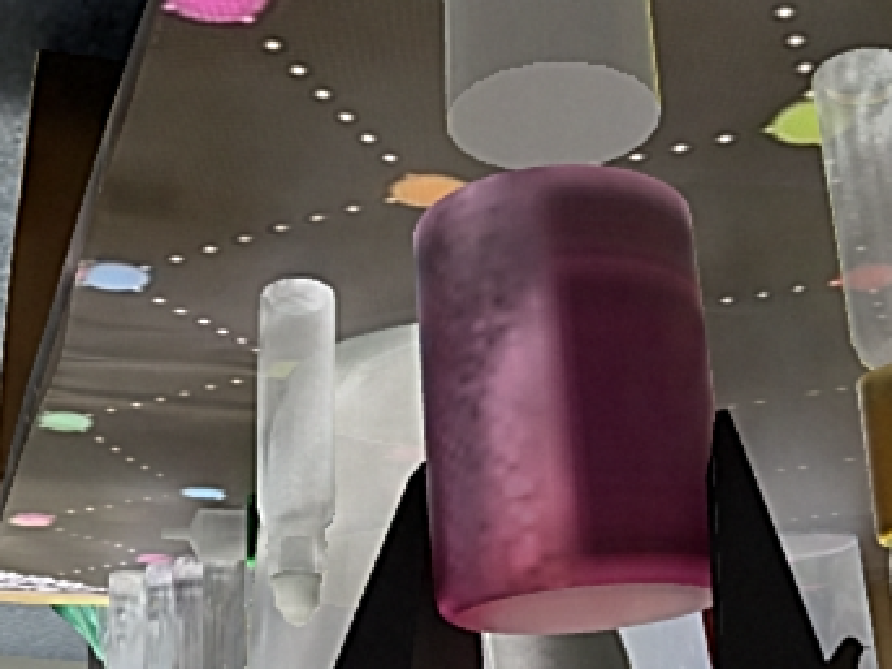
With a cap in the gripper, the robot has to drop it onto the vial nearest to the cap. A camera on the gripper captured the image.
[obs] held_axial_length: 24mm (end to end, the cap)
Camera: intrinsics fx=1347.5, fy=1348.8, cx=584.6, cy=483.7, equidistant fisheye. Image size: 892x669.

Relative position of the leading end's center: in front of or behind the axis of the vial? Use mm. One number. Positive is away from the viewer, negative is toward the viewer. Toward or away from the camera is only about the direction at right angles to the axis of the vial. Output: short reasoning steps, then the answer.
Leading end at [552, 229], vial at [553, 120]
Gap along the axis ≈ 4.5 mm
Pushed straight on, it lands at [548, 165]
Its miss has a component of 45.0 px away from the viewer
Scale that way ≈ 8.22 px/mm
Offset = 45.0 / 8.22 = 5.5 mm
Answer: 5.5
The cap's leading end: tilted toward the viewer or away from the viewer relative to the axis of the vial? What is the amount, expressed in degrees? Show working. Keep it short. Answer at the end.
If it were straight, the cap would be seen about 64° from end-on
It's seen about 63° from end-on
Its rear end leans 64 - 63 = 1° toward the viewer, so its leading end points away from the viewer
Answer: away, 1°
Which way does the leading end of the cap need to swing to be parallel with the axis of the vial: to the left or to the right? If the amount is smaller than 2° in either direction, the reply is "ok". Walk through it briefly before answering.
Leading end at [552, 229]
20 mm back along its center line: [581, 550]
If it were straight, that would be at [572, 551]
The difference has a component of 9.6 px to the right
At about 17.83 px/mm, that's 9.6 / 17.83 = 0.5 mm
Its rear end leans asin(0.5 / 20) = 1° that way, so its leading end points to the left
Answer: ok
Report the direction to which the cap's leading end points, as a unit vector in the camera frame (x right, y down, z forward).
[-0.09, -0.96, 0.27]
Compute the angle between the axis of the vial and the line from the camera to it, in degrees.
59°
